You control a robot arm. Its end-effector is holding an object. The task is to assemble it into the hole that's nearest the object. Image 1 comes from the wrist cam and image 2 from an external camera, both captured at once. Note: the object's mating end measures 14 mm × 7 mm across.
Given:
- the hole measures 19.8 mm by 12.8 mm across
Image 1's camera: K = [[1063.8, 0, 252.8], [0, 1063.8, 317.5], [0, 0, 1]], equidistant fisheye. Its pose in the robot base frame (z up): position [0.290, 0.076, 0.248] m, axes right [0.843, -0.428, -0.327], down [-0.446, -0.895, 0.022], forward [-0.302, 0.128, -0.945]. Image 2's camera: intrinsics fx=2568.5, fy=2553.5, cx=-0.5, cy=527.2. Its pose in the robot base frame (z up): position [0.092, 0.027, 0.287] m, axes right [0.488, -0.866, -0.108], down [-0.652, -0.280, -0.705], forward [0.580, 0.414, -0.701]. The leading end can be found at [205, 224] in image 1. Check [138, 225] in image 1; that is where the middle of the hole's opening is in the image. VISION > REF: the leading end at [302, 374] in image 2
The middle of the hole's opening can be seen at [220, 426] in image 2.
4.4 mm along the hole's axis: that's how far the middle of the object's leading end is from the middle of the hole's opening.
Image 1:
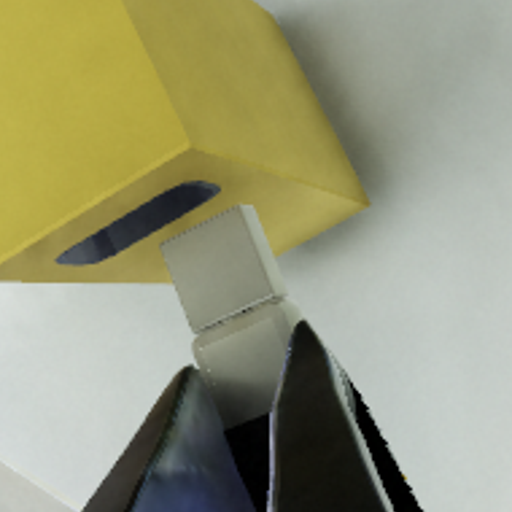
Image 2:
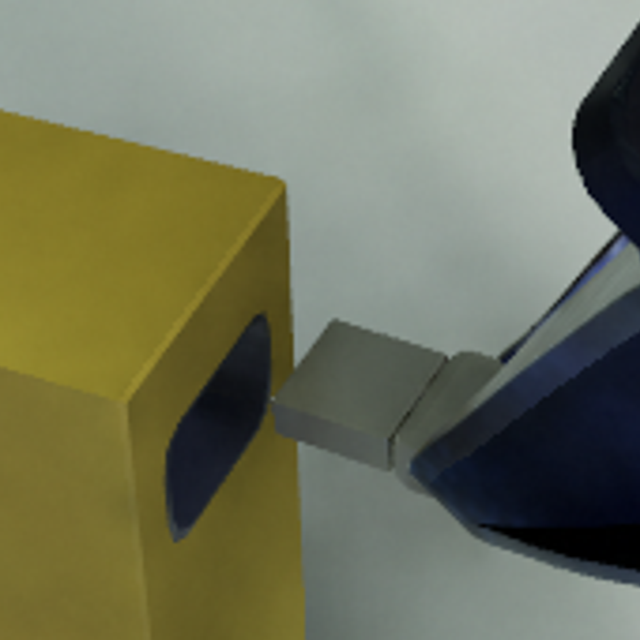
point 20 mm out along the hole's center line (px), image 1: [205, 368]

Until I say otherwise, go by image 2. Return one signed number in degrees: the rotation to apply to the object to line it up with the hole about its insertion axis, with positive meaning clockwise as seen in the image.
4

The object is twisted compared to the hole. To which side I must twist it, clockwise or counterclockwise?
Clockwise
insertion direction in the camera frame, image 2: [-0.87, -0.28, 0.41]
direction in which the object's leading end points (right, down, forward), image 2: [-0.83, -0.32, 0.46]

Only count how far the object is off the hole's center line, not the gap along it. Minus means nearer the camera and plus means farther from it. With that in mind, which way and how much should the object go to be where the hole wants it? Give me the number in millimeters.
-5.1 mm

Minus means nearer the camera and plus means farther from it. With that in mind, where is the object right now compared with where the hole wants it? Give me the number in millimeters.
+5.1 mm
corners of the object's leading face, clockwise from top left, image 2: [332, 315], [335, 350], [272, 435], [268, 400]
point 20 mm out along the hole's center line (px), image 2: [425, 486]
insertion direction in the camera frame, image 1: [-0.43, -0.89, 0.13]

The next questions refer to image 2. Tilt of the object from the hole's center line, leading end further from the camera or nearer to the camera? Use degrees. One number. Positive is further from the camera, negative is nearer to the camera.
3

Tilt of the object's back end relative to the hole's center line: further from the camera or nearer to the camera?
nearer

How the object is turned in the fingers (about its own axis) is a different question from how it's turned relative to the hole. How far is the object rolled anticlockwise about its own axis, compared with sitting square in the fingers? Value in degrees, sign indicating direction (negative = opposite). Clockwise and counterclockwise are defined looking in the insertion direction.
1
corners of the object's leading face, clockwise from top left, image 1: [156, 243], [239, 202], [254, 204], [173, 244]
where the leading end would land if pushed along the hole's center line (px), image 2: [259, 362]
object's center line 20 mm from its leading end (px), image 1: [265, 377]

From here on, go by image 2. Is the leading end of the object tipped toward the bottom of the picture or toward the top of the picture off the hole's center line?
up
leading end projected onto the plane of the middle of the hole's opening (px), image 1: [190, 192]

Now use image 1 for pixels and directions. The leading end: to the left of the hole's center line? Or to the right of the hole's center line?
right
